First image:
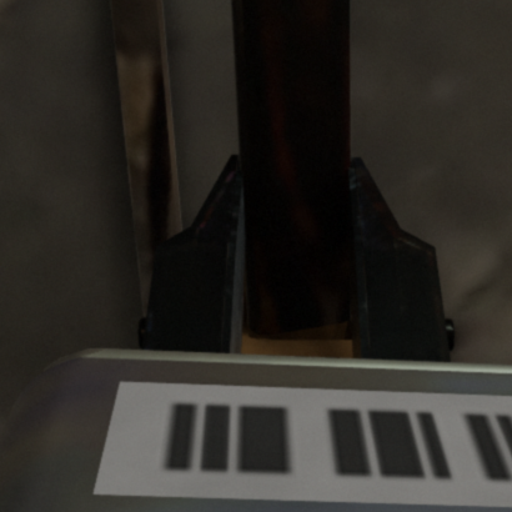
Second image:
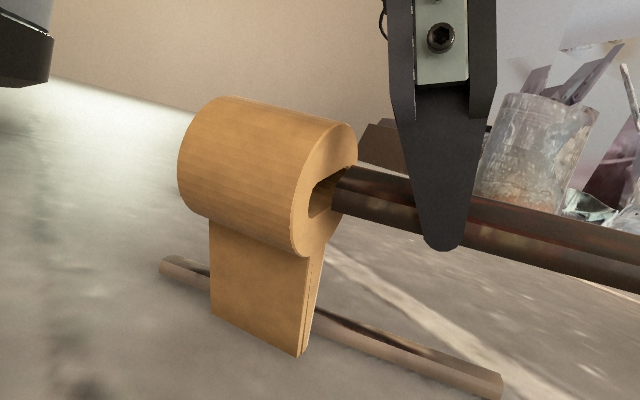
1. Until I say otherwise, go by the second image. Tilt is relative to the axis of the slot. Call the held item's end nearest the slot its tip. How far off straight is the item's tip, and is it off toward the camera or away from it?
10°, toward the camera
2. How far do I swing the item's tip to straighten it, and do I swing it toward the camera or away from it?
10°, away from the camera
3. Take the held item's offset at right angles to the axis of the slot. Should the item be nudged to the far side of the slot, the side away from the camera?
No
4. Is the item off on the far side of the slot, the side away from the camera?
Yes
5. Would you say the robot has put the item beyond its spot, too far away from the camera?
Yes
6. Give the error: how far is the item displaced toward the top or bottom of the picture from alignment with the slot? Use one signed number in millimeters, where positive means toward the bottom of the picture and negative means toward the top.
-2.5 mm
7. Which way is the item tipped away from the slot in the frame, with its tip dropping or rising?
dropping
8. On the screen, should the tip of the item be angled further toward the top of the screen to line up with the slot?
Yes
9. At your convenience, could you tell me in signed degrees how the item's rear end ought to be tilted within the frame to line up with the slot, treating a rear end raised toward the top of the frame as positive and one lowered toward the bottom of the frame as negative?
-3°
